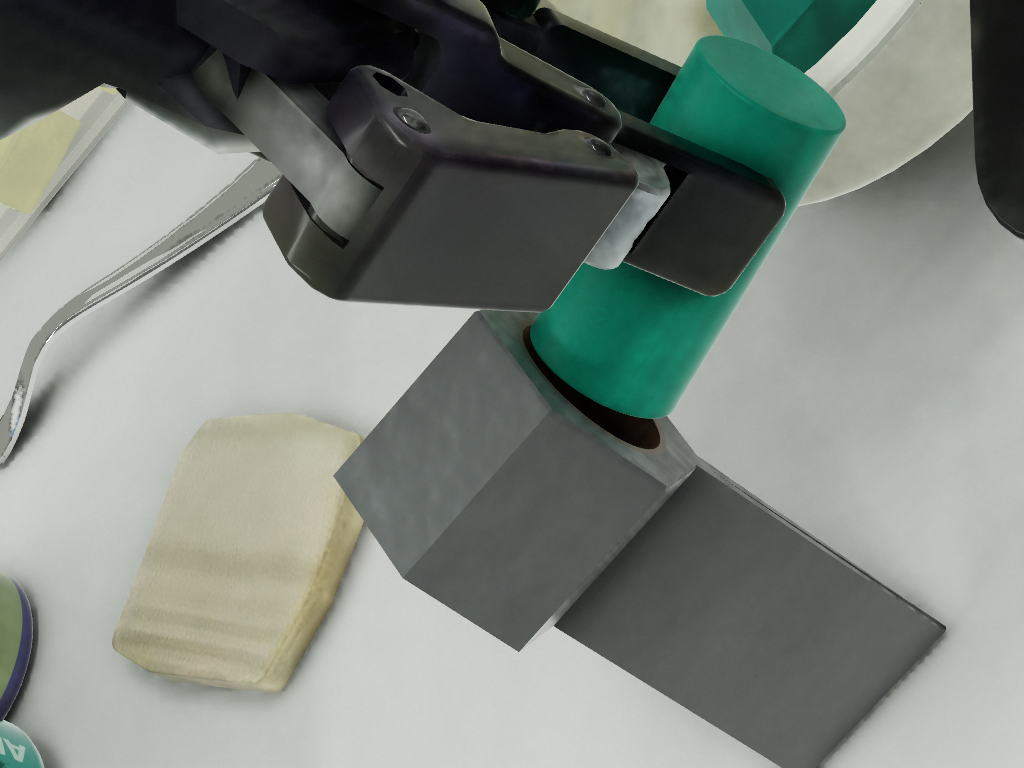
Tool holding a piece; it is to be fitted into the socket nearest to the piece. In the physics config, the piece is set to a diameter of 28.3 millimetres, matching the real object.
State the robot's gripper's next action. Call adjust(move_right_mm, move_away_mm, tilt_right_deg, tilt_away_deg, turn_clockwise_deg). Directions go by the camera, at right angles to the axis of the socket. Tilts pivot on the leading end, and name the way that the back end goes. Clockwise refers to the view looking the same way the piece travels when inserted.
adjust(0.7, 0.1, 10, 7, 0)
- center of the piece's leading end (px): [602, 369]
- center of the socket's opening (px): [591, 386]
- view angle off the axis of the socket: 73.3 deg
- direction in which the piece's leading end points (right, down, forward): [-0.46, 0.79, 0.40]
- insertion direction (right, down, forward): [-0.63, 0.72, 0.30]
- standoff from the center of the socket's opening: 4 mm
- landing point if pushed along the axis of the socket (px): [588, 384]
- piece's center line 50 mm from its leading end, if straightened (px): [792, 153]
